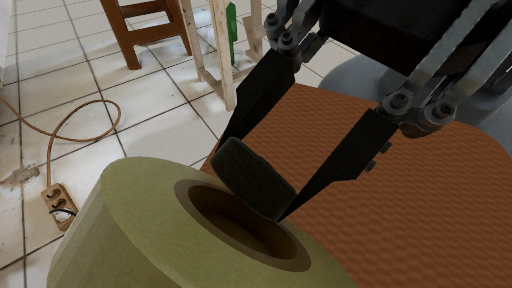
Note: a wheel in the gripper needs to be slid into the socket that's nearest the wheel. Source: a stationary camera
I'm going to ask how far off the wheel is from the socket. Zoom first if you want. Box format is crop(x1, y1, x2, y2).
crop(90, 48, 330, 288)
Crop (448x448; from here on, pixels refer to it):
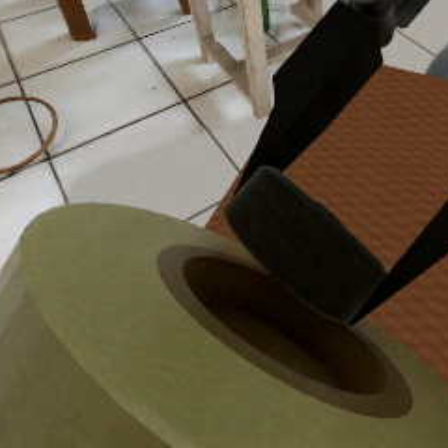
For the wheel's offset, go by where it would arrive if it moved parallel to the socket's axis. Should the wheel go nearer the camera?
Yes
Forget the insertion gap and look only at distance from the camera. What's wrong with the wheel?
Too far from the camera.
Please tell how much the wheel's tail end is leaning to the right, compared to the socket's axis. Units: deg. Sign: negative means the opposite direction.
12
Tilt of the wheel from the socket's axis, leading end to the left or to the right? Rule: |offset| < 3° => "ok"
Left
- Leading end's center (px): (279, 270)
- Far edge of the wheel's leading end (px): (285, 262)
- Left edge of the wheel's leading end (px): (224, 219)
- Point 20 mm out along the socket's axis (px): (335, 226)
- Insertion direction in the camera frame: [-0.49, 0.87, -0.05]
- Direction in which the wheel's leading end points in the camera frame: [-0.66, 0.74, -0.07]
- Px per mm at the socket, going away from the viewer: 1.4
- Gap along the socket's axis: 3.5 mm
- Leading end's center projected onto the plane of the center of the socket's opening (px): (272, 282)
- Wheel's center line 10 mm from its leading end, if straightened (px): (299, 234)
